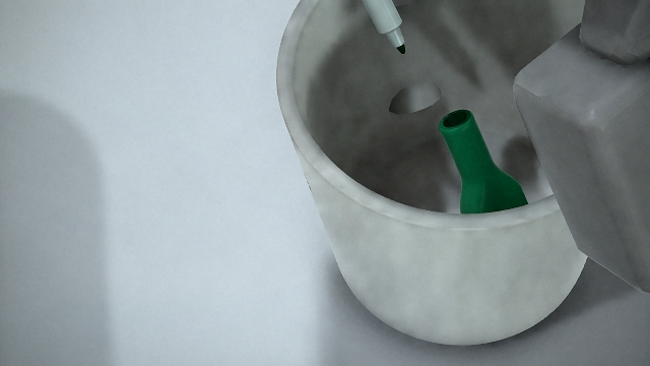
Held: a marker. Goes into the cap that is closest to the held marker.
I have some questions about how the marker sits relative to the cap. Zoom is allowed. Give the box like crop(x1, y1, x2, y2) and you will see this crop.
crop(280, 0, 510, 230)
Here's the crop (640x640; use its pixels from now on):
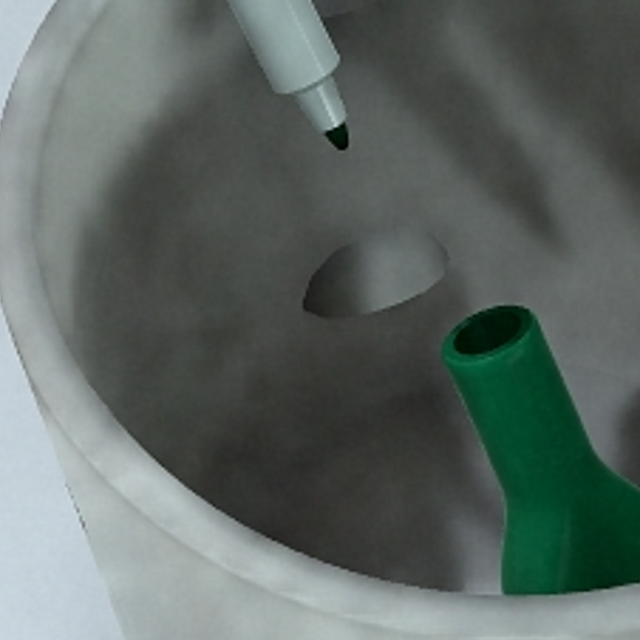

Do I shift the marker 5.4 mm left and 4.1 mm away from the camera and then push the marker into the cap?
Not yet. That move goes the wrong way. Tilt the marker's tail end 3° right and 8° towards the camera, pivoting on its leading end. Shift the marker 5.4 mm right and 4.1 mm away from the camera. Then guide it straight in.
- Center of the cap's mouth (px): (487, 333)
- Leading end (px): (345, 149)
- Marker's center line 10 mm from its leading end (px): (299, 60)
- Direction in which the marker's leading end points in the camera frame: [0.45, 0.82, 0.36]
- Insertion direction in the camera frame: [0.39, 0.78, 0.49]
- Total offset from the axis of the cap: 6.8 mm
